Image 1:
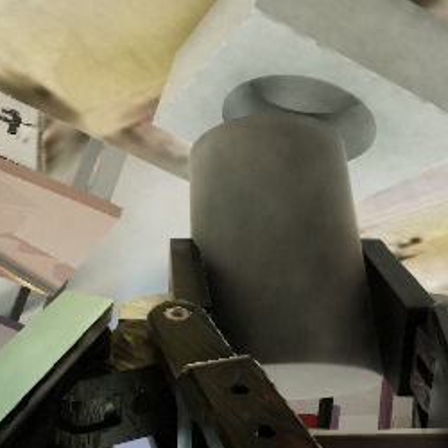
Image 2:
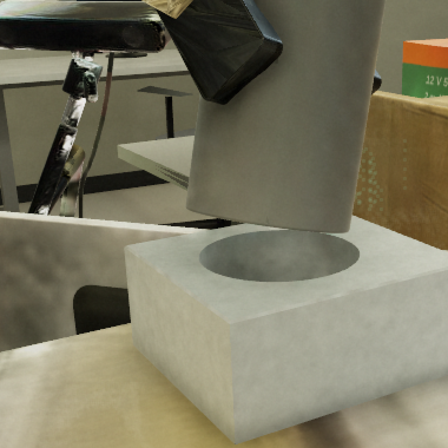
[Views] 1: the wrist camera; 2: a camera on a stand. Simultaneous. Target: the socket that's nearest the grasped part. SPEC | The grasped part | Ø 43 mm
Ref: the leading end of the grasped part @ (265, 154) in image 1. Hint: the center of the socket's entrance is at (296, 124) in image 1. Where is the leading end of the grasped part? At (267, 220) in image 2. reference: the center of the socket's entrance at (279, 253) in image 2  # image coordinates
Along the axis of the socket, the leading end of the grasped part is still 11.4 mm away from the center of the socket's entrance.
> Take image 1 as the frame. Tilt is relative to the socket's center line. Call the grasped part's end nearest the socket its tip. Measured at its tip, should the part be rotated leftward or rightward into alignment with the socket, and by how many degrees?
Rightward, 15°
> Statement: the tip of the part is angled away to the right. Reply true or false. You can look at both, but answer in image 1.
false
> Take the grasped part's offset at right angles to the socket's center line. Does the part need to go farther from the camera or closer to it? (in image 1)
Closer to the camera, by 1 mm.
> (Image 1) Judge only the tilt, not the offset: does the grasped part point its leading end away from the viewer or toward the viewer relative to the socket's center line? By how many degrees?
toward, 1 degree
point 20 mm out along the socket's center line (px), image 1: (284, 183)
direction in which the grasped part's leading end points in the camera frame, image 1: [0.01, -0.85, 0.52]
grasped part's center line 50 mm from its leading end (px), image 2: (295, 23)
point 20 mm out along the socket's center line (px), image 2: (277, 181)
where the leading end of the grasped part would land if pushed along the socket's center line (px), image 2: (268, 261)
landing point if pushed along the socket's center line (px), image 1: (272, 122)
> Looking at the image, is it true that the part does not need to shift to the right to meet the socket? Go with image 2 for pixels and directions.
No
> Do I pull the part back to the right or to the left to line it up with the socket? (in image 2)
right
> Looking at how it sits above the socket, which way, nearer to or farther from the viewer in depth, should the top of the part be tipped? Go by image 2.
Toward the viewer
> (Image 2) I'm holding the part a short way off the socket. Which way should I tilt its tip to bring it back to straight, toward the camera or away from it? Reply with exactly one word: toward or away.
away
